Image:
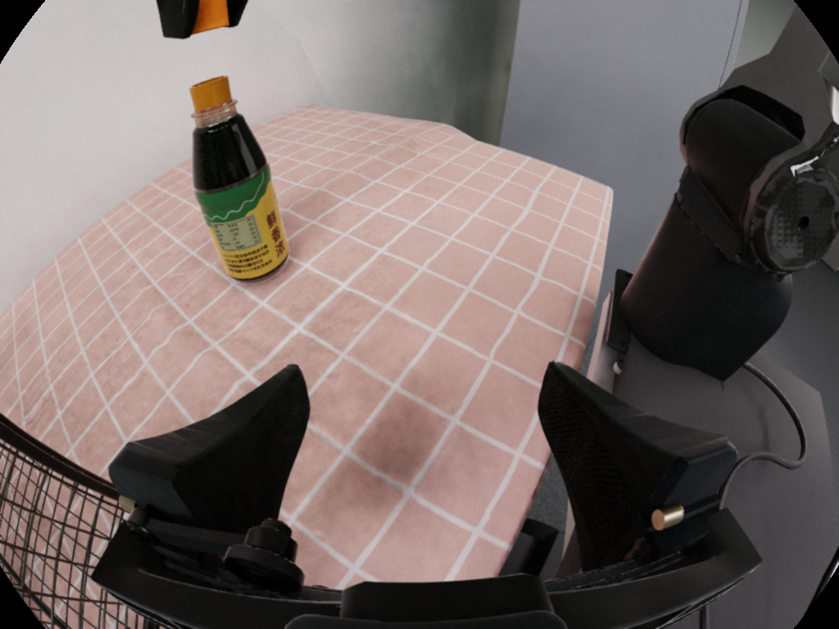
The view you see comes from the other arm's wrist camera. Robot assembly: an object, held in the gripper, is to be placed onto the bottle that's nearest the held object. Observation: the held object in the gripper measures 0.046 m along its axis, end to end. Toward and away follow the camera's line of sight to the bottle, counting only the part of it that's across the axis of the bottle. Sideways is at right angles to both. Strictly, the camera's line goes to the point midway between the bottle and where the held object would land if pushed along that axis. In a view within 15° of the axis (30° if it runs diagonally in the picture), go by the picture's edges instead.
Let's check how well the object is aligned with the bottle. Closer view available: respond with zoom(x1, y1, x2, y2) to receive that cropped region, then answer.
zoom(140, 10, 270, 140)
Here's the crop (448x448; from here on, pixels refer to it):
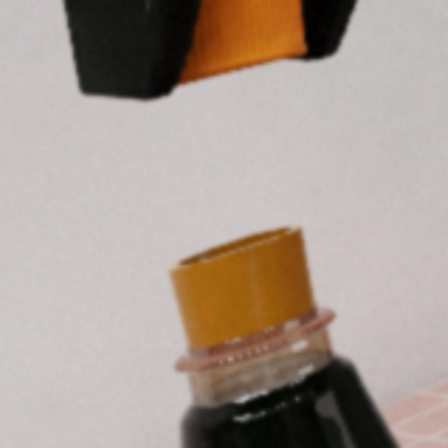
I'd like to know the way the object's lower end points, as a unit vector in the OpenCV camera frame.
[-0.09, 0.63, 0.77]
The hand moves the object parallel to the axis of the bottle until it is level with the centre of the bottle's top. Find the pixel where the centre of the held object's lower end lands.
(245, 243)
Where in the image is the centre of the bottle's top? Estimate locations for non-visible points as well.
(233, 245)
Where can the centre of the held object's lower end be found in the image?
(217, 75)
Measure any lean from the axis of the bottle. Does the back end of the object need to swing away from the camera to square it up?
Yes
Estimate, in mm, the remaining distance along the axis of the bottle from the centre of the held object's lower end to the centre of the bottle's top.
32.6 mm
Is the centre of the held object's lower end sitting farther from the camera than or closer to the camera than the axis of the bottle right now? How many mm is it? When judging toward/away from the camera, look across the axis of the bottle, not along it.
Can't tell exactly from this view: somewhere between 8.0 mm closer and 17.0 mm farther. I'd look again from closer, or from another side.
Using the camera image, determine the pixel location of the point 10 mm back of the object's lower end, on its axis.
(212, 22)
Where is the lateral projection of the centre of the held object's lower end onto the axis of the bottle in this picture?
(206, 78)
